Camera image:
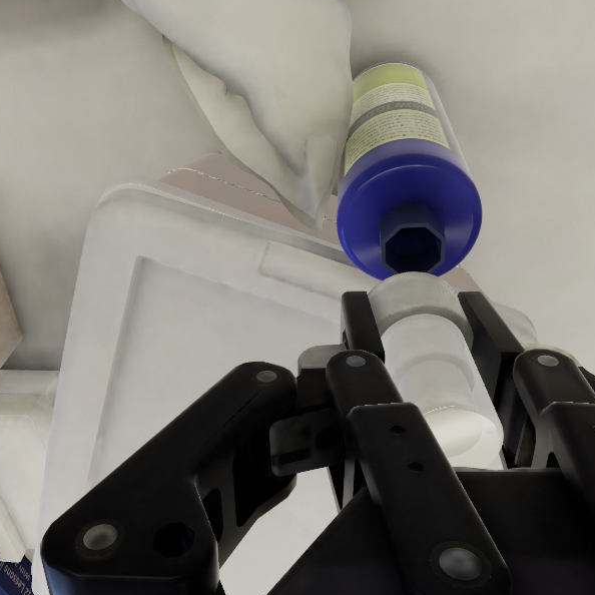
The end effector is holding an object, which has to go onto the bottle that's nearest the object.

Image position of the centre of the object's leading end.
[408, 315]

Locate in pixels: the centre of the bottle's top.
[413, 251]

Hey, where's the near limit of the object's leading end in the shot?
[401, 272]

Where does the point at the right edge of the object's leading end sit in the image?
[459, 305]

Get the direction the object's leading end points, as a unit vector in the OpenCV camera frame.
[0.02, -0.51, 0.86]

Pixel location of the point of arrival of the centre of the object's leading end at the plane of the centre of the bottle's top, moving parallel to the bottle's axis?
[399, 249]

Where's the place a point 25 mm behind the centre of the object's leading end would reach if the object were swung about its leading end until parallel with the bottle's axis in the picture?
[417, 375]

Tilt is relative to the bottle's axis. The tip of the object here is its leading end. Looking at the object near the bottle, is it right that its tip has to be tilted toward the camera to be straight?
Yes

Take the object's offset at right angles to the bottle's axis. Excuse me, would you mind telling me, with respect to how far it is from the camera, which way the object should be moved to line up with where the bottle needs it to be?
Farther from the camera

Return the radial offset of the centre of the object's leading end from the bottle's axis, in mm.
4.4
